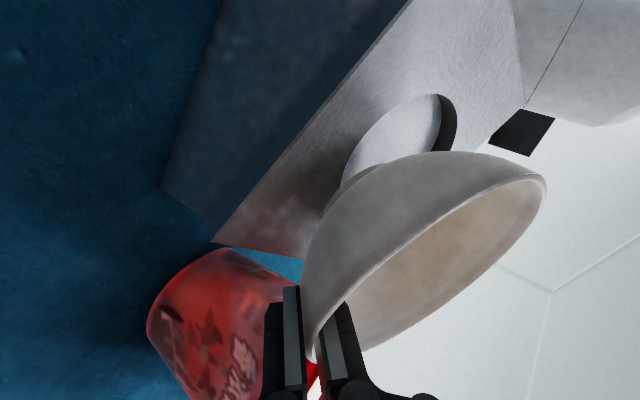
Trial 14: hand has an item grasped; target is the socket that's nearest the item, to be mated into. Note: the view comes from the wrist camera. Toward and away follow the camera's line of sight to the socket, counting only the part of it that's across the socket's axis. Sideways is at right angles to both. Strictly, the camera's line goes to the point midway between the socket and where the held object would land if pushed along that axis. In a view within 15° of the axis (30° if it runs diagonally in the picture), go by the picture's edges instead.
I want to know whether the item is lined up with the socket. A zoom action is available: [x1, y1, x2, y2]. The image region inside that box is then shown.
[120, 0, 500, 380]
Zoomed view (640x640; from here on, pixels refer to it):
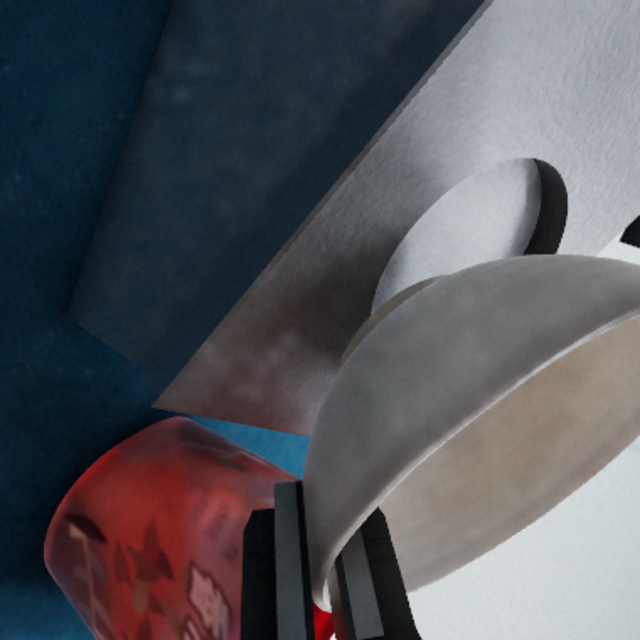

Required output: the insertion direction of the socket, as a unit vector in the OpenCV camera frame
[-0.44, -0.65, 0.61]

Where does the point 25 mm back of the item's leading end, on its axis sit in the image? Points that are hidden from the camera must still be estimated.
x=459, y=402

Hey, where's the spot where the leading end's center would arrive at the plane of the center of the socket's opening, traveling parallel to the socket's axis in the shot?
x=396, y=326

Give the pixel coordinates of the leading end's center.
x=412, y=345

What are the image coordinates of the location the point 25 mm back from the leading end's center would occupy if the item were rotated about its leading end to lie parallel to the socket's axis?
x=458, y=402

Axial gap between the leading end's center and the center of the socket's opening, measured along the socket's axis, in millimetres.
10.0 mm

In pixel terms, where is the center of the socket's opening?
x=472, y=275
